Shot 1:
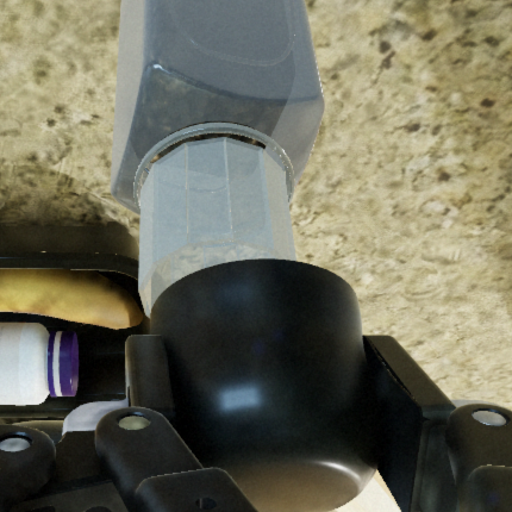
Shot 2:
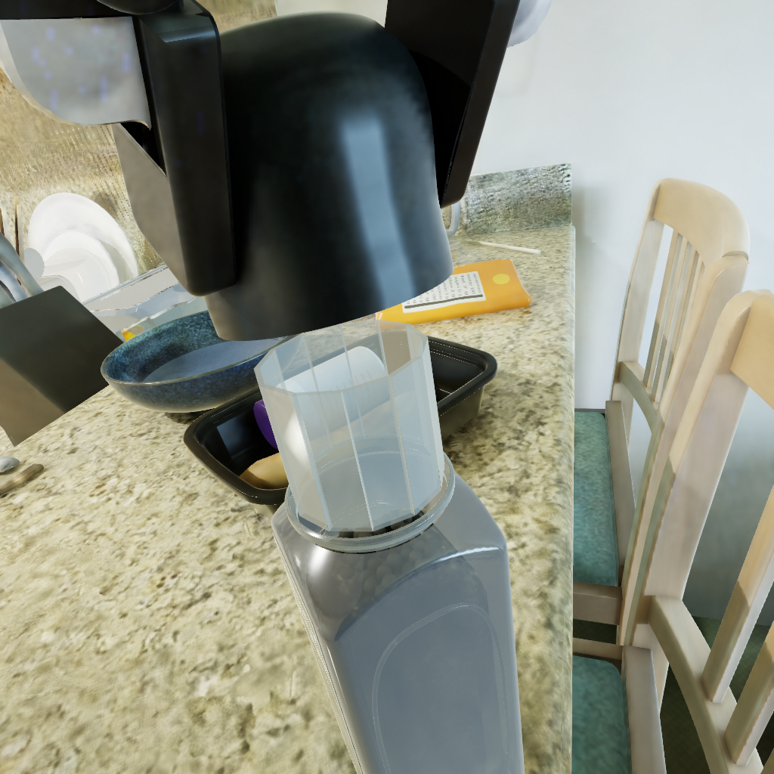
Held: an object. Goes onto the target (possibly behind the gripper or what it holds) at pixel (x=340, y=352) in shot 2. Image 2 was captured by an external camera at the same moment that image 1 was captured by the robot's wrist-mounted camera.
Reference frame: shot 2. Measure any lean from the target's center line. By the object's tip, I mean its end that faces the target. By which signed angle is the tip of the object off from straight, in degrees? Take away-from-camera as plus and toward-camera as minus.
-6°
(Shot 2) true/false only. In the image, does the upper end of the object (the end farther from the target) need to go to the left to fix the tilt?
false
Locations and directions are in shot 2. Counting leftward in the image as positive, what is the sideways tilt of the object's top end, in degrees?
4°
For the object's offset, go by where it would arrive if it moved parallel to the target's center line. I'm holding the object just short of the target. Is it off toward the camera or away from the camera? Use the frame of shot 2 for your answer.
It's off toward the camera.
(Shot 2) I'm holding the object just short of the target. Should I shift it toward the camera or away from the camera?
I should shift it away from the camera.
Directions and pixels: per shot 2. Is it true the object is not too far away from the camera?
Yes
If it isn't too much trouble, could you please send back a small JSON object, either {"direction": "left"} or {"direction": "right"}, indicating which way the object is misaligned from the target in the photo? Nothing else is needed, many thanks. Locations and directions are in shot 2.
{"direction": "right"}
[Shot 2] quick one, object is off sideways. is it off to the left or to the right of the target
to the right
